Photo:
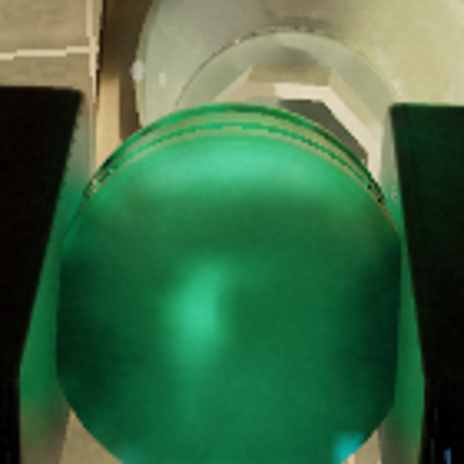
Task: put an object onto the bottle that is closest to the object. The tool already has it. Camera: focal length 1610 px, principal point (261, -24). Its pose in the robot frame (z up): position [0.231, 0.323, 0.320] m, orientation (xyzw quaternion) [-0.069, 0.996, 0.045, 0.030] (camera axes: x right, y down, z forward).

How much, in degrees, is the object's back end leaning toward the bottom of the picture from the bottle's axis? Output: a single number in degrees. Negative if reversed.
-1
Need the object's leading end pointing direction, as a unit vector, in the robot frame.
[0.08, 0.02, -1.00]
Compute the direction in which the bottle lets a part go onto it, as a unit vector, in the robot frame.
[0.00, 0.00, -1.00]
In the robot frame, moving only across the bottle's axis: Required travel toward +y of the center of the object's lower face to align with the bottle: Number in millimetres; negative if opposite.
0
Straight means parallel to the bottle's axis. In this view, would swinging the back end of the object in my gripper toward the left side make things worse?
No
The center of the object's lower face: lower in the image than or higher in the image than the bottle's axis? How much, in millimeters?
0 mm
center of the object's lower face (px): (232, 263)
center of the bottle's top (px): (281, 182)
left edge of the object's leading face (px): (67, 263)
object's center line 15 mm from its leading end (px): (232, 317)
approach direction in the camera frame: [0.07, -0.09, 0.99]
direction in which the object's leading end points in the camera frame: [-0.02, -0.08, 1.00]
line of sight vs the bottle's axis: 13 degrees
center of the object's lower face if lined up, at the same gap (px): (259, 267)
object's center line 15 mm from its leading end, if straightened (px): (214, 320)
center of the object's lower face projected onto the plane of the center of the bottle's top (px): (260, 178)
